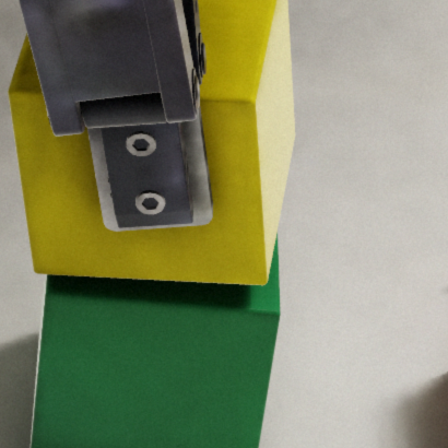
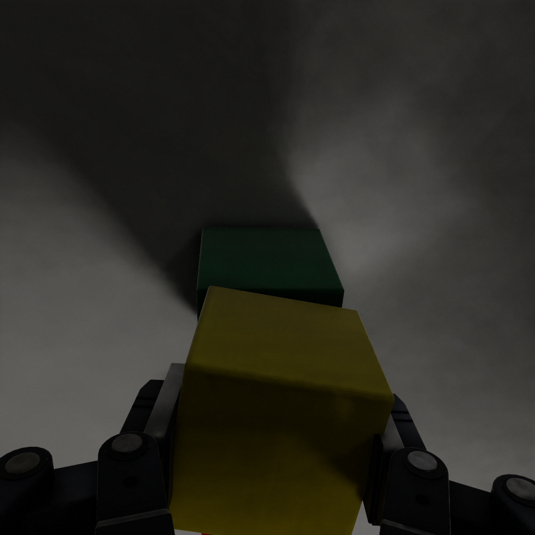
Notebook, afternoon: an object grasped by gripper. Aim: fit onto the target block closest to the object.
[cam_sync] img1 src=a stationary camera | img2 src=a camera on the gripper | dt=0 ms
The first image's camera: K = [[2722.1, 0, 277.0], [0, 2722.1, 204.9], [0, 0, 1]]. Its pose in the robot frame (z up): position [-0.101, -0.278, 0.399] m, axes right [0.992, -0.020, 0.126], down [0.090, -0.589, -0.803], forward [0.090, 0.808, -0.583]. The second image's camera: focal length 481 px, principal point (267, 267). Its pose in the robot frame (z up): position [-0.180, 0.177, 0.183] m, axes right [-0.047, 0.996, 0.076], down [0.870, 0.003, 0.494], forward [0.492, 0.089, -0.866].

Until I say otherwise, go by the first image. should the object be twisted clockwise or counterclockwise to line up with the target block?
counterclockwise

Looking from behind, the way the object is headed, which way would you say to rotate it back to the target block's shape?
Counterclockwise.

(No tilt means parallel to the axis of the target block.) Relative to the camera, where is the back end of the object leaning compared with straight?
Toward the camera

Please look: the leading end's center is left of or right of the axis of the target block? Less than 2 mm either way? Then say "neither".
neither

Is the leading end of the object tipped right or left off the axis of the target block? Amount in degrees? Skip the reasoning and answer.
10° right

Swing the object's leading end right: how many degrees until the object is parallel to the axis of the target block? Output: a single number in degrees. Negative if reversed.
-10

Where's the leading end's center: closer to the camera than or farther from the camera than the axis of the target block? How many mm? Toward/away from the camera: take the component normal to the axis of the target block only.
0.2 mm farther

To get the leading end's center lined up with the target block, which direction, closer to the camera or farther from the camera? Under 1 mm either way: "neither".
neither
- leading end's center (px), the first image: (167, 204)
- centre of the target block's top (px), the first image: (165, 232)
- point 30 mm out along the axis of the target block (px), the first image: (179, 118)
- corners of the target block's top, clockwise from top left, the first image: (55, 156), (277, 176), (282, 314), (44, 293)
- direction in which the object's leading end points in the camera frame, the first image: [0.05, 0.75, 0.65]
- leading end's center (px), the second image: (270, 362)
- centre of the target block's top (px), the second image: (268, 349)
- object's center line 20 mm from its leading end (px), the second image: (271, 397)
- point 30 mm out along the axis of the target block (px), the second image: (275, 413)
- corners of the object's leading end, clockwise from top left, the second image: (209, 284), (358, 309), (325, 432), (189, 411)
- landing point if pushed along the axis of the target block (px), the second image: (268, 348)
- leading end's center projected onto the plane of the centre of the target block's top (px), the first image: (164, 232)

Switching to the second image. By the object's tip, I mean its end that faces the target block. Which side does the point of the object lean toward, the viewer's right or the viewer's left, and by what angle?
The viewer's right, 3°

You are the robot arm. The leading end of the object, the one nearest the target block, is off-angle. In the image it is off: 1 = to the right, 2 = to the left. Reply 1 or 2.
1
